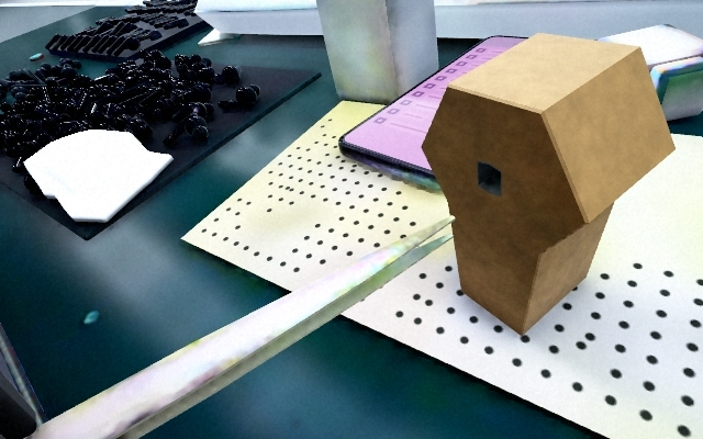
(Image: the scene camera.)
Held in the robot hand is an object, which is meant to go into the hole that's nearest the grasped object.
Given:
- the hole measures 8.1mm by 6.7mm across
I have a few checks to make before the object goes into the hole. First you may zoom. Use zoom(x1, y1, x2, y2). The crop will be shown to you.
zoom(340, 130, 540, 330)
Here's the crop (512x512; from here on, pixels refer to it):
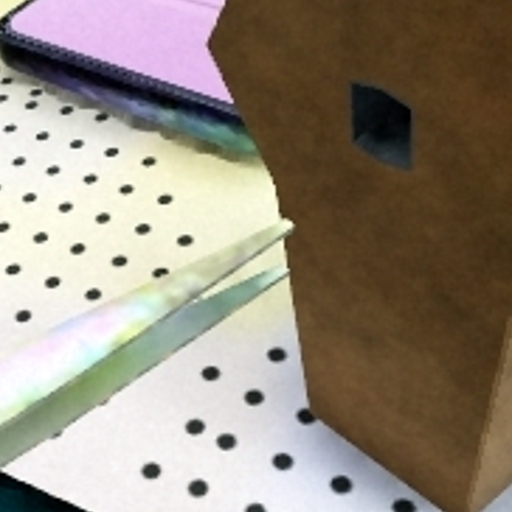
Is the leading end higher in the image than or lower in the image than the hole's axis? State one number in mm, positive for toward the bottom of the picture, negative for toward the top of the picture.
+4.3
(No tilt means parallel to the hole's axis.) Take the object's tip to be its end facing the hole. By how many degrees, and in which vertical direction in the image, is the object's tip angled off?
6° down
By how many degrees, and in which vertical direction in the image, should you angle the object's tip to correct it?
6° up
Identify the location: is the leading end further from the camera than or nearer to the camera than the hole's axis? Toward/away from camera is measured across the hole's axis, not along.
Further
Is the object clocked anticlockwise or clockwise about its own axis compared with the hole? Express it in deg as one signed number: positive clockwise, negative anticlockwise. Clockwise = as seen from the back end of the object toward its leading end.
+2
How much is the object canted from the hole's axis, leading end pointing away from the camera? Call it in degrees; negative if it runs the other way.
+8
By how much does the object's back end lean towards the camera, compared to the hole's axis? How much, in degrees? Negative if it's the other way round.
+8
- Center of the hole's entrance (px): (380, 125)
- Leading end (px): (287, 247)
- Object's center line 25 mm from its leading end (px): (79, 363)
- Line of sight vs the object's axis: 53°
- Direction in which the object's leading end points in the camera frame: [0.82, -0.39, 0.43]
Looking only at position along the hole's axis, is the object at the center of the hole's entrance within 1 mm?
No
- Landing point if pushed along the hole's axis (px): (375, 183)
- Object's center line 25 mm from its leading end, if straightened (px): (83, 394)
